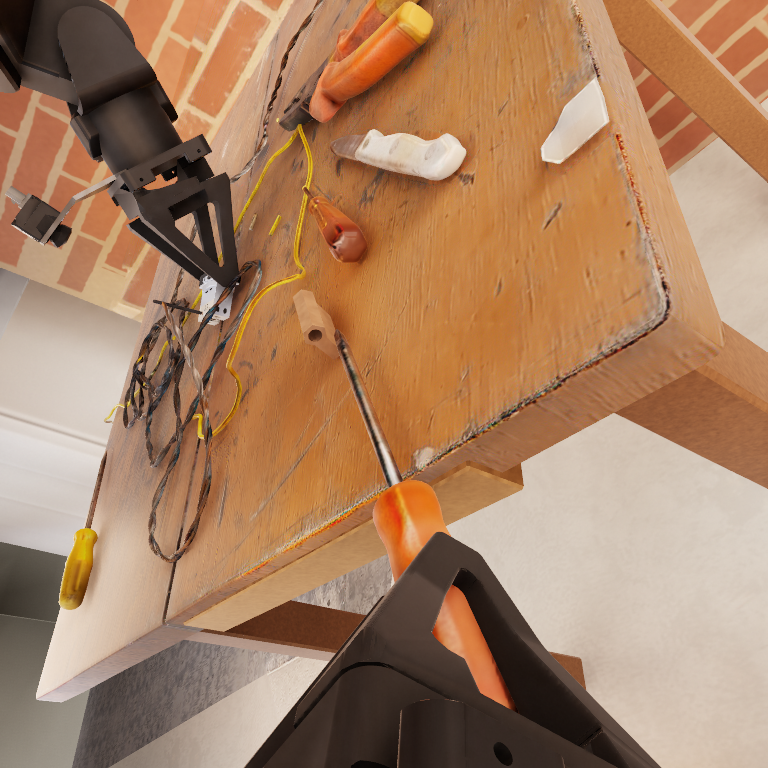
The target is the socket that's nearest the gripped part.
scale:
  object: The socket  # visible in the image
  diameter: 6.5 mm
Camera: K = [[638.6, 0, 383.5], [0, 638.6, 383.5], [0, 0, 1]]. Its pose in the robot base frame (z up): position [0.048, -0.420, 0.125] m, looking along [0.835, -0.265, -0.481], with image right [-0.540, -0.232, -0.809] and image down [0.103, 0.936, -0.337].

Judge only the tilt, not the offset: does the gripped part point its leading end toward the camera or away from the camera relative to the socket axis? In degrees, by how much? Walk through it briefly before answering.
If it were straight, the gripped part would be seen about 31° from end-on
It's seen about 32° from end-on
Its rear end leans 32 - 31 = 1° away from the camera, so its leading end points toward the camera
So: Toward, 1 degree
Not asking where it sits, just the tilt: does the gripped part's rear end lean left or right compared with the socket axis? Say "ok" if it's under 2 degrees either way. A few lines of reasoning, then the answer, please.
Leading end at [336, 329]
50 mm back along its center line: [362, 395]
If it were straight, that would be at [360, 394]
The difference has a component of 1.0 px right
At about 2.64 px/mm, that's 1.0 / 2.64 = 0.4 mm
Its rear end leans asin(0.4 / 50) = 0° that way
So: ok
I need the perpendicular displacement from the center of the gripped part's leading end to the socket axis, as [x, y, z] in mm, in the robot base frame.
[7.7, 8.4, 2.6]
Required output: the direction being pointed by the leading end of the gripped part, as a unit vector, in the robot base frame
[0.73, -0.68, 0.02]
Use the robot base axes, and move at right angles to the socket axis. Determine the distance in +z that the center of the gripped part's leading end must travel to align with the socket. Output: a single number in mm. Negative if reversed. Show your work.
Move right ≈ -10.0 mm, along [-0.49, -0.54, -0.69]
Move away from the camera ≈ 5.9 mm, along [0.46, 0.50, -0.73]
z: -10.0 × -0.69 + 5.9 × -0.73 = 2.6 mm
So: +2.6
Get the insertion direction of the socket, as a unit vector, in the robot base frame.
[0.74, -0.68, 0.00]
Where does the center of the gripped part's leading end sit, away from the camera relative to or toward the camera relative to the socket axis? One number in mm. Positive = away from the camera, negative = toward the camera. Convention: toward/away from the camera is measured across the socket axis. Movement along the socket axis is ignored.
-5.9
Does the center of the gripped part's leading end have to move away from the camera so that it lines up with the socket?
Yes
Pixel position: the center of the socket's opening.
[315, 335]
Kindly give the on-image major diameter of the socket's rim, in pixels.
14 px
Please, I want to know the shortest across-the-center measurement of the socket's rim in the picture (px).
12 px
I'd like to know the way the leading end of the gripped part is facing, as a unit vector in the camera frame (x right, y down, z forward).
[-0.25, -0.57, 0.78]
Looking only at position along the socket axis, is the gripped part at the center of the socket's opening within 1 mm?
No
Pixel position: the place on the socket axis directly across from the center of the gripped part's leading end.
[319, 347]
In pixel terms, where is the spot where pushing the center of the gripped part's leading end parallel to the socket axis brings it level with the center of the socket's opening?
[332, 318]
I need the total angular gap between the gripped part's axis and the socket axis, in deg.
1 degree
